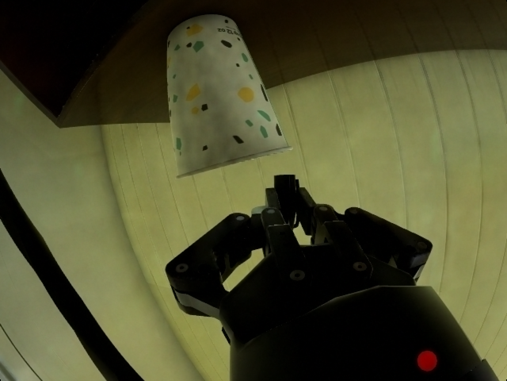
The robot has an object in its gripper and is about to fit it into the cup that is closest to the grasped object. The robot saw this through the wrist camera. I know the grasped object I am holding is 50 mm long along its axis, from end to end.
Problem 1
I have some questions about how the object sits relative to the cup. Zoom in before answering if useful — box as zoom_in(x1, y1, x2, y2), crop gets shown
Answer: zoom_in(110, 20, 400, 310)
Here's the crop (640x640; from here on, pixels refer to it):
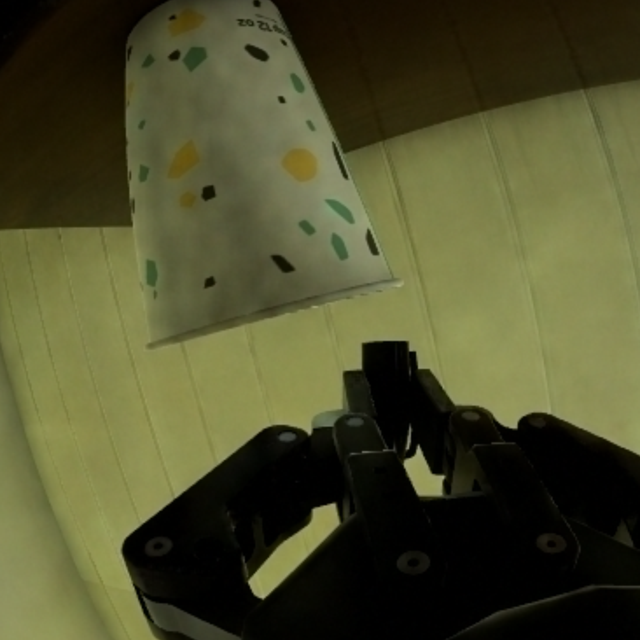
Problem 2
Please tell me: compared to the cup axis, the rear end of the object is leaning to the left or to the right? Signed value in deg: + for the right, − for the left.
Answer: -11
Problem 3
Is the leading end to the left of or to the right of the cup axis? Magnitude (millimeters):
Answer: Right, 35.9 mm
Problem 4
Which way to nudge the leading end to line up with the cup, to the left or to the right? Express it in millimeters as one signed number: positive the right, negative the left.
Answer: -35.9
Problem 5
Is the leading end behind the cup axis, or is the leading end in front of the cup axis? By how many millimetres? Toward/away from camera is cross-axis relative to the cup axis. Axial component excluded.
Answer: Unclear from this view: somewhere between 3.0 mm behind and 25.0 mm behind. A closer look or another angle would help.
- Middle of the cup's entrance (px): [271, 316]
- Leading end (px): [384, 341]
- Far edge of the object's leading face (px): [382, 341]
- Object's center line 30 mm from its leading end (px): [387, 424]
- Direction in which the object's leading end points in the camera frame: [-0.04, -0.99, -0.10]
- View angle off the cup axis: 90°
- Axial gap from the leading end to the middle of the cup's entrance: 18.0 mm
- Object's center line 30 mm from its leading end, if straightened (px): [402, 421]
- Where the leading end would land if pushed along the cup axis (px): [373, 292]
